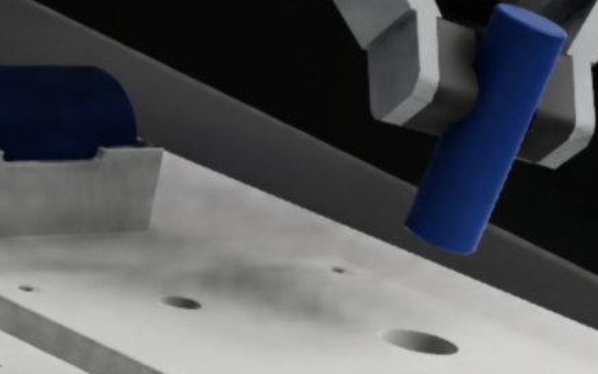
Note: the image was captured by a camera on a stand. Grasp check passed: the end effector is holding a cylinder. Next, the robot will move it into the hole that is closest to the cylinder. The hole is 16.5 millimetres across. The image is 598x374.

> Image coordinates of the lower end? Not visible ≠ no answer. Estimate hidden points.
(438, 238)
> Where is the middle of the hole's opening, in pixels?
(418, 341)
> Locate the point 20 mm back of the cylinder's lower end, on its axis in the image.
(476, 149)
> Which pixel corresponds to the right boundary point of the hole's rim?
(458, 349)
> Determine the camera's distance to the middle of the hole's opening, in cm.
70.6 cm
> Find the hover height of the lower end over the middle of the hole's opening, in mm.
22 mm
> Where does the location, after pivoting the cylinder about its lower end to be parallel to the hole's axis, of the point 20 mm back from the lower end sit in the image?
(458, 143)
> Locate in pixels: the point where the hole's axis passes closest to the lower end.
(439, 239)
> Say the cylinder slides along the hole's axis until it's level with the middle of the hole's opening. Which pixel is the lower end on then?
(417, 340)
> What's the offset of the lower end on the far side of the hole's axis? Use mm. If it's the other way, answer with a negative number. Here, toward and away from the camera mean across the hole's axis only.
0
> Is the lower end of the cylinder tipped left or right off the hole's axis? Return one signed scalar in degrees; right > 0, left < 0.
-11
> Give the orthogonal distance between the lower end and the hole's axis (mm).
0 mm
